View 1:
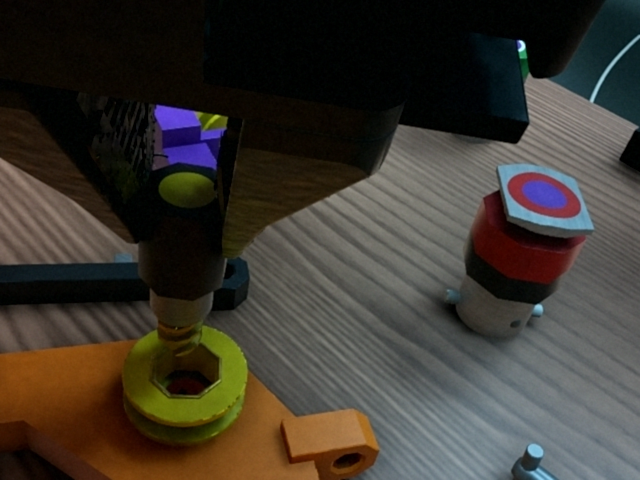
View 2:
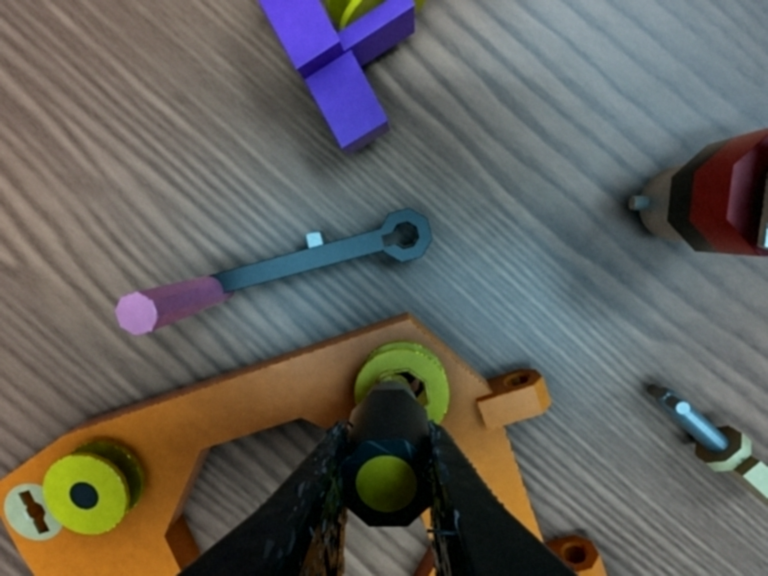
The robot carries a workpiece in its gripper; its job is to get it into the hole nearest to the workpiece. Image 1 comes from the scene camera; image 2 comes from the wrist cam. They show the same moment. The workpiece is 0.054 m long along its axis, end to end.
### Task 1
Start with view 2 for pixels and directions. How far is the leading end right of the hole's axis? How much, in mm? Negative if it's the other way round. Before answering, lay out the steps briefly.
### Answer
Leading end at (391, 384), hole at (401, 395)
Gap along the axis ≈ 4.1 mm
Pushed straight in, it lands at (392, 380)
Its miss has a component of 10.1 px left
Scale that way ≈ 2.81 px/mm
Offset = 10.1 / 2.81 = 3.6 mm
Final answer: -3.6

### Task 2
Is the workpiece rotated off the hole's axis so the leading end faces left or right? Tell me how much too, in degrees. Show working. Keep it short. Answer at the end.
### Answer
Leading end at (391, 384)
50 mm back along its center line: (387, 474)
If it were straight, that would be at (383, 473)
The difference has a component of 3.6 px right
At about 4.55 px/mm, that's 3.6 / 4.55 = 0.8 mm
Its tail end leans asin(0.8 / 50) = 1° that way, so its leading end points left
Final answer: Left, 1 degree

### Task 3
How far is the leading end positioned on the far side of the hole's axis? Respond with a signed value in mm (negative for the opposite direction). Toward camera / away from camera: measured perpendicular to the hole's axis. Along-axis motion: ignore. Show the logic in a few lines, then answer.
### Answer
View 2: leading end at (391, 384), hole at (401, 395)
View 1: leading end at (179, 341), hole at (186, 368)
Let g be the gap along the axis, d the offset away from view 2's camera, and s the offset to the right in view 2
s ≈ -3.6 mm
In view 2 it looks -3.5 mm out along the axis: 0.4 g + 0.92 d + 0.03 s = -3.5
In view 1 it looks 7.4 mm out along the axis: 0.61 g - 0.77 d - 0.18 s = 7.4
Solving: g = 4.1 mm, d = -5.5 mm
Final answer: -5.5
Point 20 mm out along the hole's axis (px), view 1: (188, 319)
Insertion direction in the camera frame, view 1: [-0.16, 0.75, 0.64]
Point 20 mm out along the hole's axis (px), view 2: (400, 422)
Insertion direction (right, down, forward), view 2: [0.06, -0.15, 0.99]
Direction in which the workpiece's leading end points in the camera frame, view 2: [0.04, -0.15, 0.99]
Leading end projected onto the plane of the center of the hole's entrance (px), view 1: (178, 350)

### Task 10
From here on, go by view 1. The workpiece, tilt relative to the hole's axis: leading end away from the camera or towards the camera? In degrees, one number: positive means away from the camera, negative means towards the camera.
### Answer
0
